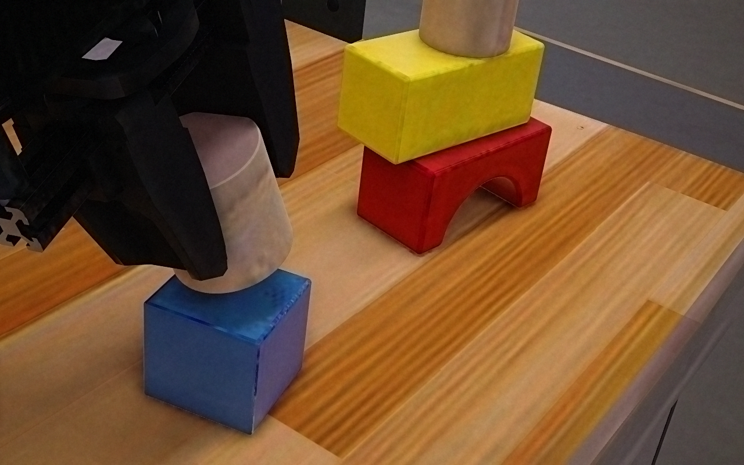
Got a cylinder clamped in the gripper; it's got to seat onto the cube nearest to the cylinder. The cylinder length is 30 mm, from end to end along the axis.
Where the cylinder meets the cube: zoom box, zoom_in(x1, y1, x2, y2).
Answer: zoom_in(60, 120, 320, 380)
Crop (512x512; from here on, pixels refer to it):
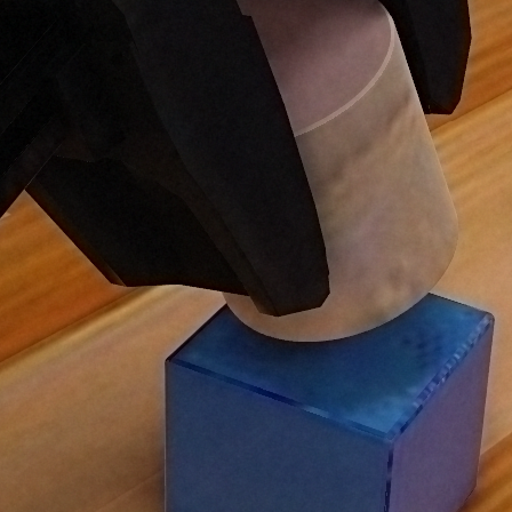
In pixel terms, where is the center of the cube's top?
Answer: [335, 334]
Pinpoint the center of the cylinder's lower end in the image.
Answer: [341, 254]
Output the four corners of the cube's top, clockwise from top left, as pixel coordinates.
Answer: [159, 358], [285, 242], [500, 312], [391, 440]
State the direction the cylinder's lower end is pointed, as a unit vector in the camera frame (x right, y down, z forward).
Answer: [0.18, 0.72, 0.67]
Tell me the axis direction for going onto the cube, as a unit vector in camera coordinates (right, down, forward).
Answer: [-0.11, 0.84, 0.53]
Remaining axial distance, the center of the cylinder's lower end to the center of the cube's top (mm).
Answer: 10.3 mm
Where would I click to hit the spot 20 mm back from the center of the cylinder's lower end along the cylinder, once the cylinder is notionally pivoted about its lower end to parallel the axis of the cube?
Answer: [347, 108]
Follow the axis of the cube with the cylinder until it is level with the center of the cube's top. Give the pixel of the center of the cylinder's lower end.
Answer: [338, 325]
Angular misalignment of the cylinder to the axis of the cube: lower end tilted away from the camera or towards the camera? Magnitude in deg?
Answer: Away, 10°
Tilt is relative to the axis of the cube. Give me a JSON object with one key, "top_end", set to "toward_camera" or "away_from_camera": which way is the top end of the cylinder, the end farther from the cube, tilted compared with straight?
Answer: {"top_end": "toward_camera"}
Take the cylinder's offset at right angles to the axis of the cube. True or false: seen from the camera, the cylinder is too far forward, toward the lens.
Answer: False
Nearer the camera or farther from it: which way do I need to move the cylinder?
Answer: Nearer the camera.
